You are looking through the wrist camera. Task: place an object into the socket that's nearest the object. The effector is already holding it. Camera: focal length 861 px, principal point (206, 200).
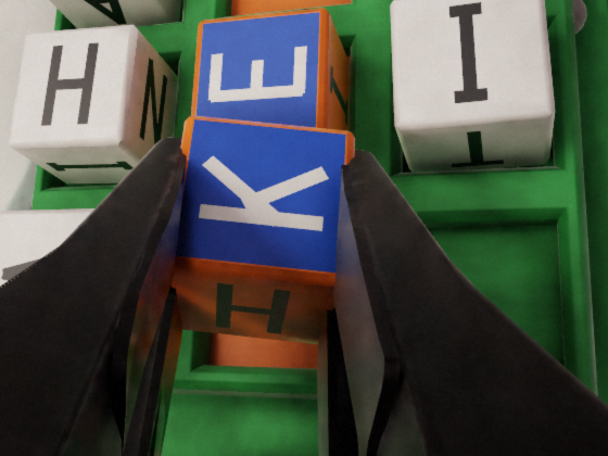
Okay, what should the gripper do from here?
Tilt the object's back end 18.6 deg to the left and 11.2 deg toward the bottom of the picture, pivoting on its leading end. Move the object 2.0 mm to the left. Then slide it straight in.

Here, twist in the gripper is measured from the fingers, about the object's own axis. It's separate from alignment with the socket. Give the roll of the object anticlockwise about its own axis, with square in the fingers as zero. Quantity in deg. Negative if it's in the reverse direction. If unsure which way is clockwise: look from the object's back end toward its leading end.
-1.1
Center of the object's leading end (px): (254, 267)
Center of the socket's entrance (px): (271, 292)
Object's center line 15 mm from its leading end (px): (260, 213)
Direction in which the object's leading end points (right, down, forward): [0.00, 0.48, 0.88]
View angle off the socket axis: 18.4 deg

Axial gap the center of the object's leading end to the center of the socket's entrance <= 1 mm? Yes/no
No
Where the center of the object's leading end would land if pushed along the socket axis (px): (284, 291)
